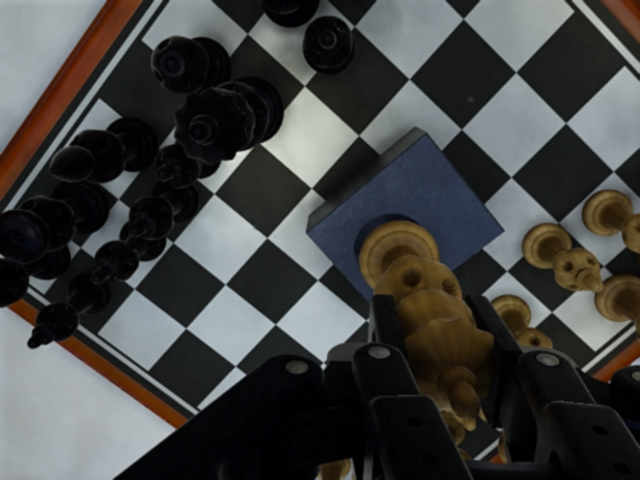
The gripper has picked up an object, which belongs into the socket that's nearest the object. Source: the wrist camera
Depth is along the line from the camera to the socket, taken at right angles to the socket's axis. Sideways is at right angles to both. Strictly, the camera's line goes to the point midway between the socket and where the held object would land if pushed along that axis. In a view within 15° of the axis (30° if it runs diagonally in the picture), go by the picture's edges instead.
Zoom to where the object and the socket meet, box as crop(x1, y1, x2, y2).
crop(180, 60, 550, 430)
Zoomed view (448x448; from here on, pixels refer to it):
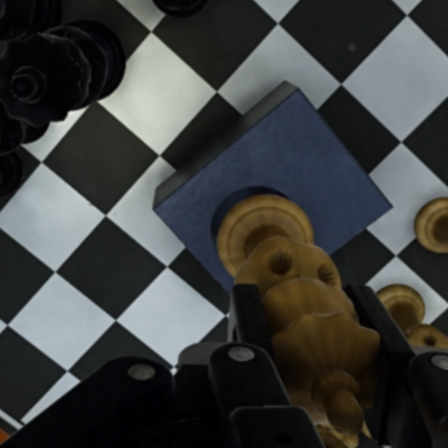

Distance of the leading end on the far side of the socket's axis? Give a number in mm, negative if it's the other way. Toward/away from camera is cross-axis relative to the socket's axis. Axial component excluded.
-7

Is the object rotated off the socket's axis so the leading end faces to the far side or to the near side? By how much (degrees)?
1 deg to the far side

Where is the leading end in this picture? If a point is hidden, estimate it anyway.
(264, 239)

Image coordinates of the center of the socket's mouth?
(255, 230)

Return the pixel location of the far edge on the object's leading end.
(279, 281)

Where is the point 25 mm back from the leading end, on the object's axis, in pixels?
(273, 262)

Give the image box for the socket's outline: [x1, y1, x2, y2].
[210, 186, 301, 272]

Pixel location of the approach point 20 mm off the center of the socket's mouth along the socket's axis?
(261, 245)

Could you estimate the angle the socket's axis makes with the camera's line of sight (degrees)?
19

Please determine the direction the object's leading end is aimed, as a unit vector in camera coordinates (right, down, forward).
[0.03, -0.26, 0.96]

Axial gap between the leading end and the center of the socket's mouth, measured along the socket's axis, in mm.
33 mm

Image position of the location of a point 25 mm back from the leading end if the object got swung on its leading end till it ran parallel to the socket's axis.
(273, 263)

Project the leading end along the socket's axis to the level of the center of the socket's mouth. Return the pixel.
(254, 214)
